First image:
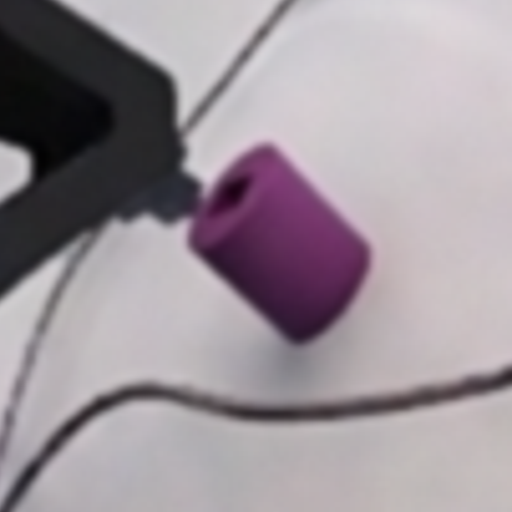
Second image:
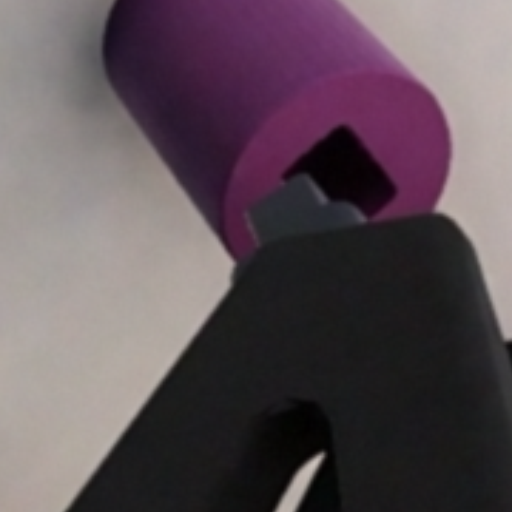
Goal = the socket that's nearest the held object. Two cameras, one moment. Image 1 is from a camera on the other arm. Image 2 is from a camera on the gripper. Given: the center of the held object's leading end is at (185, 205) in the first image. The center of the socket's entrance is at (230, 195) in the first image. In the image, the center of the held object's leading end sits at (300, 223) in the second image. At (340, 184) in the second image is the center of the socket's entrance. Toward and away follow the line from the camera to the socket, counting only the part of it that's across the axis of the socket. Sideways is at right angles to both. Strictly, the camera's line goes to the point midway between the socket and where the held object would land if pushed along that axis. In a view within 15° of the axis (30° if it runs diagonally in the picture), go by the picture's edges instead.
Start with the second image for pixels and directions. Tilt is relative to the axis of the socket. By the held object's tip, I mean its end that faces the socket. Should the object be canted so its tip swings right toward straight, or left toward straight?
Left
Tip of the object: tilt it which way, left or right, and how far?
9.3° to the left
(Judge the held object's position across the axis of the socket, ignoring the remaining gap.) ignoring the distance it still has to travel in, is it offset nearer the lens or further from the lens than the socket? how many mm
nearer the lens, 4.3 mm
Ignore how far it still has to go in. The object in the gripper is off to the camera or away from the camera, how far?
To the camera, 4.3 mm.
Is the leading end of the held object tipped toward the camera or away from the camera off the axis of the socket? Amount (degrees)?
toward, 0.1°
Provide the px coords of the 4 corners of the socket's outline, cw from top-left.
(277, 176), (345, 119), (401, 192), (336, 247)
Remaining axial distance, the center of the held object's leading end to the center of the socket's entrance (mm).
4.9 mm
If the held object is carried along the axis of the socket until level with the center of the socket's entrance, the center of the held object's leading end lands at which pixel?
(272, 188)
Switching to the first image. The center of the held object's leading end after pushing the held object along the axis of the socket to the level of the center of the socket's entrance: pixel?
(204, 224)
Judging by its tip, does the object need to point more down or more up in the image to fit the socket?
down
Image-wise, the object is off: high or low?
Low
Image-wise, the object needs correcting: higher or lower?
Higher
